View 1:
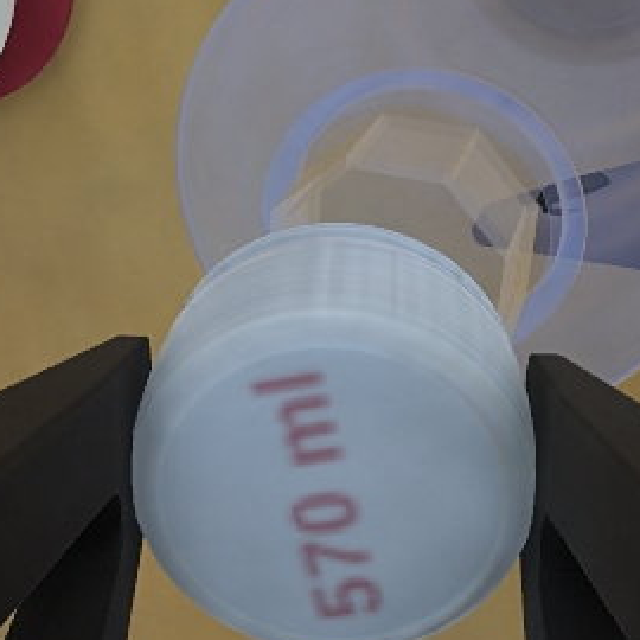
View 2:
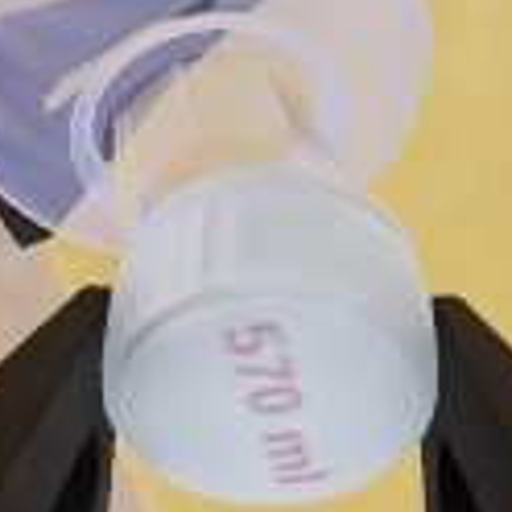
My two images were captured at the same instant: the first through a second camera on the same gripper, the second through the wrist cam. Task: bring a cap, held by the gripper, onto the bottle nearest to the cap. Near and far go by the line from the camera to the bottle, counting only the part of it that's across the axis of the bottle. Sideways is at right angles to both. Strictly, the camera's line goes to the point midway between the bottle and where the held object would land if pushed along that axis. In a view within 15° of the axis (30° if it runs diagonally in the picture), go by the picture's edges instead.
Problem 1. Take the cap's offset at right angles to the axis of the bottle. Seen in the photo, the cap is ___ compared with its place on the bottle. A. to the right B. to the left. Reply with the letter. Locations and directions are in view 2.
A
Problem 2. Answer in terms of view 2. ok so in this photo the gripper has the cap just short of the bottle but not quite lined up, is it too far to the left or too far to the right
too far to the right
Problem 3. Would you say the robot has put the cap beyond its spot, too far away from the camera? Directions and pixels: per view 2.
No
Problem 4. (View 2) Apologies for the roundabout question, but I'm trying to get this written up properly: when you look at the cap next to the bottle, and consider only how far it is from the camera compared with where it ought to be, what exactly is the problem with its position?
It's too close to the camera
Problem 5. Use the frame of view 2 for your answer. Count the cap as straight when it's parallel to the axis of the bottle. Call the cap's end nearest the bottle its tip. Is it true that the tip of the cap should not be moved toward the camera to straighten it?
No
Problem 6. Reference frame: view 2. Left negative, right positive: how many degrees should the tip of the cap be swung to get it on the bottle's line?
-12°
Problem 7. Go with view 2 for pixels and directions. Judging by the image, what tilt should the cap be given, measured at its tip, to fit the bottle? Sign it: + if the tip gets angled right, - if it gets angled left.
-12°
